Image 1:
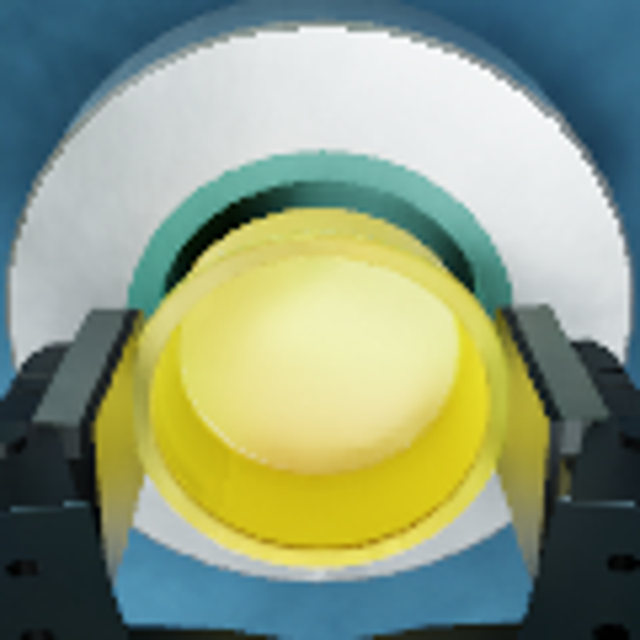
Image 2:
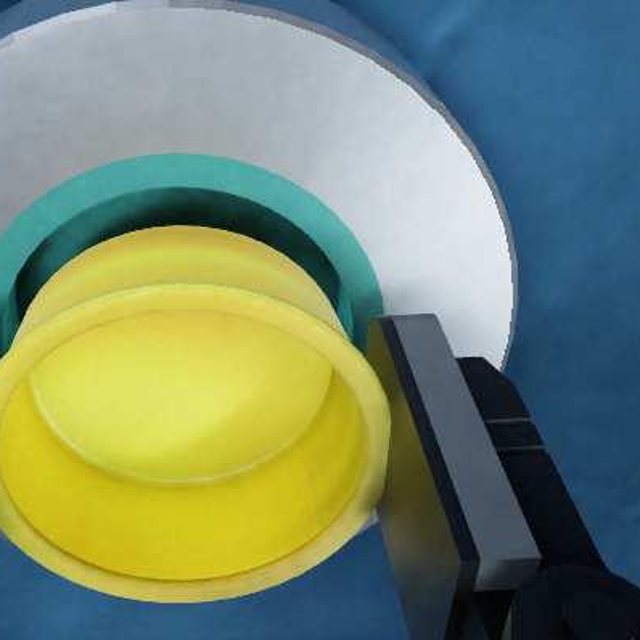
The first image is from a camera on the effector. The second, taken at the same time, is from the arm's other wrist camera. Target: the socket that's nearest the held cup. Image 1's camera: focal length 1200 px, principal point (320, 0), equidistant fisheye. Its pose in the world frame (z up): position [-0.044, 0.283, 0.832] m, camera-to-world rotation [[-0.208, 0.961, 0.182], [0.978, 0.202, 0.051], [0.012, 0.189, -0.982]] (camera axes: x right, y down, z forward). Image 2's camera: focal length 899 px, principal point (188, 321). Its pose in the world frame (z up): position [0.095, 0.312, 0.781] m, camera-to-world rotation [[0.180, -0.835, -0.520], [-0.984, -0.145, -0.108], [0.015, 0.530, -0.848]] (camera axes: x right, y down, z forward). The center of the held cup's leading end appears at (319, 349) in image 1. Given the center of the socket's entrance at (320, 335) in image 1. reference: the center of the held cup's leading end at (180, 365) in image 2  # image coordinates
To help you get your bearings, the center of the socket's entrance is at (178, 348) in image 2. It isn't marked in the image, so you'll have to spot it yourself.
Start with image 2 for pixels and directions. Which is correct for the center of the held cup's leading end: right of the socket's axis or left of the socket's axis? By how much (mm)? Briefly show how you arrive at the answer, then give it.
Leading end at (180, 365), socket at (178, 348)
Gap along the axis ≈ 4.1 mm
Pushed straight in, it lands at (180, 347)
Its miss has a component of 1.9 px right
Scale that way ≈ 7.57 px/mm
Offset = 1.9 / 7.57 = 0.3 mm
=> right, 0.3 mm
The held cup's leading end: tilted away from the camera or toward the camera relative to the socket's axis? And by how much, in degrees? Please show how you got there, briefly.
Leading end at (180, 365)
10 mm back along its center line: (181, 415)
If it were straight, that would be at (181, 413)
The difference has a component of 2.6 px away from the camera
At about 6.67 px/mm, that's 2.6 / 6.67 = 0.4 mm
Its back end leans asin(0.4 / 10) = 2° that way, so its leading end points toward the camera
=> toward, 2°
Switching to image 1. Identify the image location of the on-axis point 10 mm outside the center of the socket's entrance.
(321, 369)
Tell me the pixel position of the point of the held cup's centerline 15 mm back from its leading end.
(319, 400)
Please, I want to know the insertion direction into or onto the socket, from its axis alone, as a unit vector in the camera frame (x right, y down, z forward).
[-0.01, -0.19, 0.98]
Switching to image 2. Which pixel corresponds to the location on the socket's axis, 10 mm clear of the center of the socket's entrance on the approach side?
(178, 393)
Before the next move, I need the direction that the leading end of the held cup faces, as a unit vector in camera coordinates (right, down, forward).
[-0.02, -0.56, 0.83]
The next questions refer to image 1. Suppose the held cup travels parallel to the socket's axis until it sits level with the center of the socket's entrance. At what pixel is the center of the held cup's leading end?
(318, 336)
